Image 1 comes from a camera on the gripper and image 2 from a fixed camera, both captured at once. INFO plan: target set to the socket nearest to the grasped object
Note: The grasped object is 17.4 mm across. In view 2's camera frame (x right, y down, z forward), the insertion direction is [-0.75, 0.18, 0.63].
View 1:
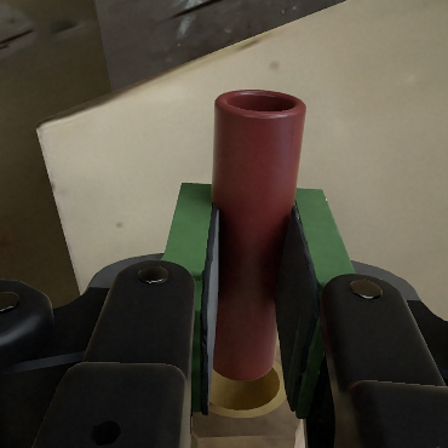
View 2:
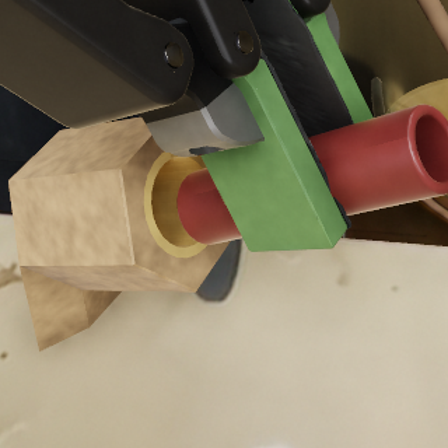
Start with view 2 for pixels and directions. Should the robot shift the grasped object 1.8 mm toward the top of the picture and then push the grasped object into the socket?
Not yet. Tilt the grasped object's tail end 7° toward the bottom of the picture and 4° away from the viewer, pivoting on its leading end. Then make that move, and slide it straight in.
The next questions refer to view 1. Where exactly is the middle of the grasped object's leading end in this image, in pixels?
(240,355)
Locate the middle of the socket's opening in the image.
(237,378)
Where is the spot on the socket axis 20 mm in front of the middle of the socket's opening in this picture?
(242,310)
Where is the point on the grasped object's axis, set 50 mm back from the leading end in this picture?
(254,176)
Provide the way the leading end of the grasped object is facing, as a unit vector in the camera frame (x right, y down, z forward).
[-0.05, 0.88, 0.47]
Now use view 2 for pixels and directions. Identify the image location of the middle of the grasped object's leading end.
(202,207)
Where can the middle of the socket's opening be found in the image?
(183,201)
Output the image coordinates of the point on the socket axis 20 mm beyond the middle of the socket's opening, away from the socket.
(246,196)
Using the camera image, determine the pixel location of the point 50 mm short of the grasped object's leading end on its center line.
(370,164)
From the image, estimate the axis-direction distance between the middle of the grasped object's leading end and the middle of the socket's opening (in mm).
5.7 mm
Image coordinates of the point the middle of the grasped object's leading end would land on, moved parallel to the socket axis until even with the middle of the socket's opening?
(185,208)
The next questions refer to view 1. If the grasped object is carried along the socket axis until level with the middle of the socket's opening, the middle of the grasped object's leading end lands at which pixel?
(239,374)
